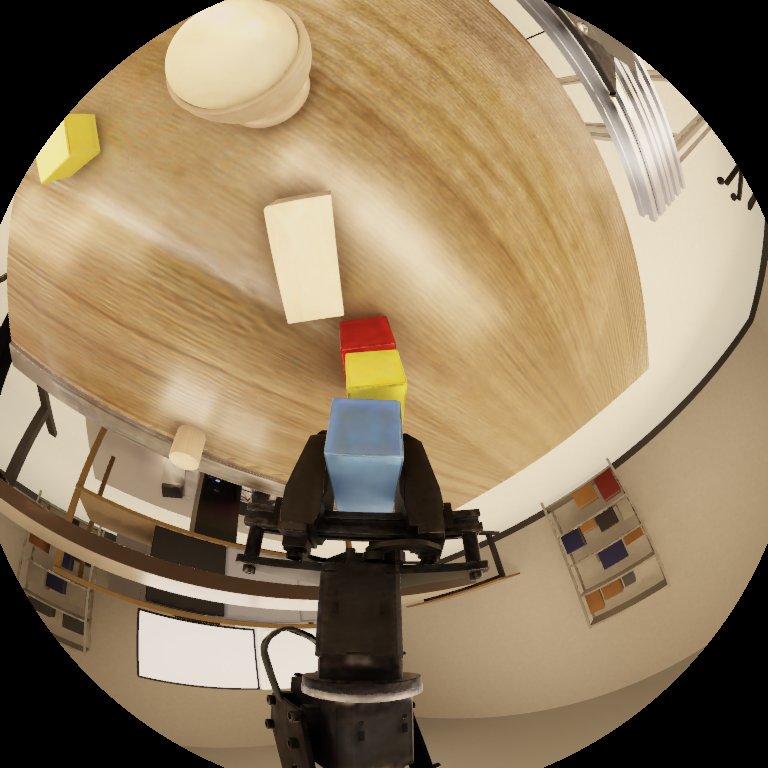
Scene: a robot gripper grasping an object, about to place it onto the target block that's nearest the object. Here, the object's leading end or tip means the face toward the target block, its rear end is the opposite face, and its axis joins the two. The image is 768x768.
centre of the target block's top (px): x=376, y=426
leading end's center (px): x=366, y=438
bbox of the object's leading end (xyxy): [332, 397, 401, 468]
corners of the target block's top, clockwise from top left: x=346, y=388, x=409, y=383, x=399, y=454, x=352, y=459
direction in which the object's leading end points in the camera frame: [0.00, -0.68, 0.73]
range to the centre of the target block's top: 15.6 cm
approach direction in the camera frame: [-0.16, -0.67, 0.73]
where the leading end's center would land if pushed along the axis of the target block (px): x=364, y=425
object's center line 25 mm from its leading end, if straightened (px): x=373, y=481
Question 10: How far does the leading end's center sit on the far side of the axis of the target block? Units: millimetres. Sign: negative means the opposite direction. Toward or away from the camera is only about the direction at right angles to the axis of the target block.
-2.9
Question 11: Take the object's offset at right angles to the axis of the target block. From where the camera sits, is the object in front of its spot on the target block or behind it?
in front
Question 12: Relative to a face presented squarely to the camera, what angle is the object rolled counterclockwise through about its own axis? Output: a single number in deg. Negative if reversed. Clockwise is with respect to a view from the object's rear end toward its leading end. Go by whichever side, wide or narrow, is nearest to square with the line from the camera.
+1.3
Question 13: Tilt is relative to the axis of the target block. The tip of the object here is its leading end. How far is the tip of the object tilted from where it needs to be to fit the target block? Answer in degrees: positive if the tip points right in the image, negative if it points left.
+9.3°
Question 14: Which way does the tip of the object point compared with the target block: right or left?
Right
